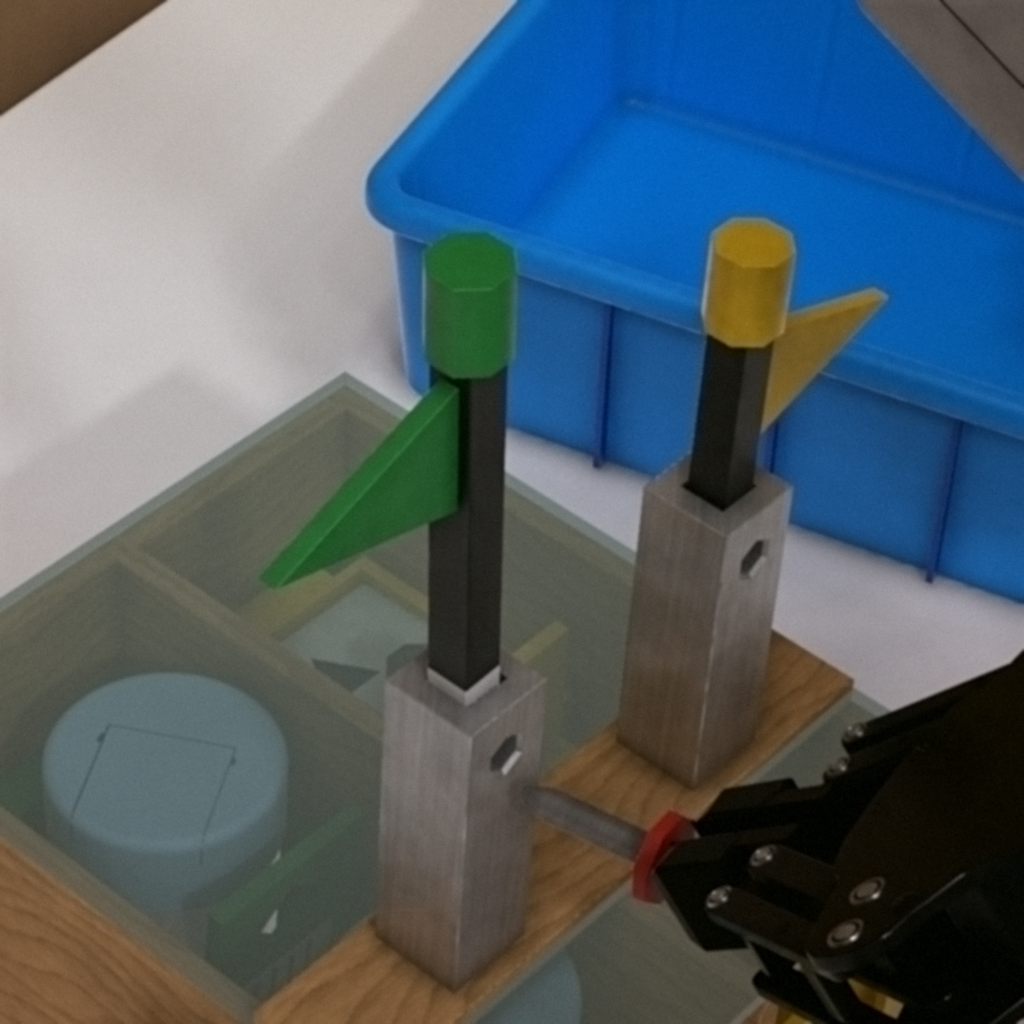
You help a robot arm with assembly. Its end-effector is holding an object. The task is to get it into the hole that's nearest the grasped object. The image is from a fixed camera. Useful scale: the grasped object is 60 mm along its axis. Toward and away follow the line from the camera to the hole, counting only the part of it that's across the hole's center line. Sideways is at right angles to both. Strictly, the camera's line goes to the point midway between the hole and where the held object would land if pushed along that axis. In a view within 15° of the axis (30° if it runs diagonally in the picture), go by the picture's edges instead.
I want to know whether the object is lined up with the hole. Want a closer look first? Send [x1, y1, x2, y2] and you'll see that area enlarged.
[410, 670, 660, 920]
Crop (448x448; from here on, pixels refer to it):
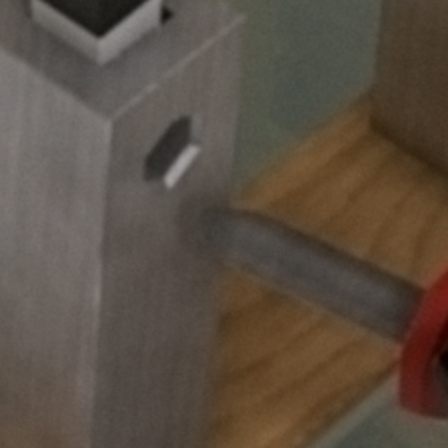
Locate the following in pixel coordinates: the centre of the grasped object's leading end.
(204, 220)
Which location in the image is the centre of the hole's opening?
(171, 153)
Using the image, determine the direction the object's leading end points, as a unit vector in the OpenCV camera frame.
[-0.83, -0.35, 0.43]
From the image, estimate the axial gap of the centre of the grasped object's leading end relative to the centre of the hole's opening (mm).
4.7
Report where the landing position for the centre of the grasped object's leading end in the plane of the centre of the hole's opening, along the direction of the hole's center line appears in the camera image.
(168, 195)
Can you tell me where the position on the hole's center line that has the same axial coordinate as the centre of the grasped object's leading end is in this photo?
(208, 177)
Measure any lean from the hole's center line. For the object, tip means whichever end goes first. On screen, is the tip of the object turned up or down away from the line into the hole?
down
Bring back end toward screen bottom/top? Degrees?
Toward screen bottom, 9°
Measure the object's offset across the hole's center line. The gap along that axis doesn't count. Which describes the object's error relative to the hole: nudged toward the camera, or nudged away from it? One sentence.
It's nudged away from the camera.
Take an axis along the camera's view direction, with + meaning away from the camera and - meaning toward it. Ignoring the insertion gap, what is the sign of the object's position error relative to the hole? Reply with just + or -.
+
